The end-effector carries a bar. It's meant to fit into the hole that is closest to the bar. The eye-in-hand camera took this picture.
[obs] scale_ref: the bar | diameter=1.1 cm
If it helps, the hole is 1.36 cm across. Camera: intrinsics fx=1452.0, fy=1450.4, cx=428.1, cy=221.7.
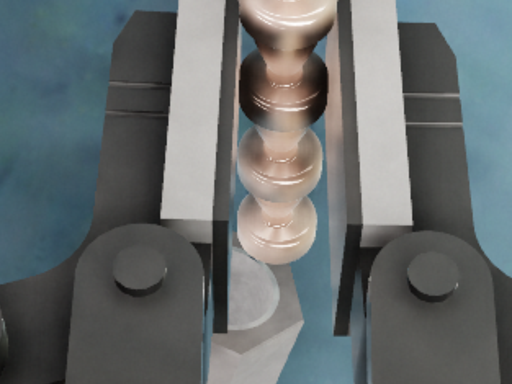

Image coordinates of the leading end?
(276, 232)
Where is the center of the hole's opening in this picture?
(227, 286)
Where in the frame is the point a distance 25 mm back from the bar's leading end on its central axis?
(281, 130)
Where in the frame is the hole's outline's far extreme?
(240, 252)
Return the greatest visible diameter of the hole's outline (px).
96
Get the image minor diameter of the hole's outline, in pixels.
73
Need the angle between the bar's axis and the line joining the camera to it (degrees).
31
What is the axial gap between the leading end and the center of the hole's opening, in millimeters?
10
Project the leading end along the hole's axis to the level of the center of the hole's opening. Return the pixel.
(259, 274)
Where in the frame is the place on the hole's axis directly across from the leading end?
(243, 244)
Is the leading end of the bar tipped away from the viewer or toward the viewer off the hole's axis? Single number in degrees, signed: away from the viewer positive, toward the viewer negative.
13
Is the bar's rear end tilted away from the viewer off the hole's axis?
no
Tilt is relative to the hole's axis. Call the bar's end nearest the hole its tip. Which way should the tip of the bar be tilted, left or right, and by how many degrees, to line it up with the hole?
Left, 10 degrees
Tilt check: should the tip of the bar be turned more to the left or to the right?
left
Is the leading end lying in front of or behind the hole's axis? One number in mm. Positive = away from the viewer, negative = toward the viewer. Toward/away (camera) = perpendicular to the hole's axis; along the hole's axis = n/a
4
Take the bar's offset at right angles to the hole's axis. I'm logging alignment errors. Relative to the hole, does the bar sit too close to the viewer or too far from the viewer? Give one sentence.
It sits too far from the viewer.
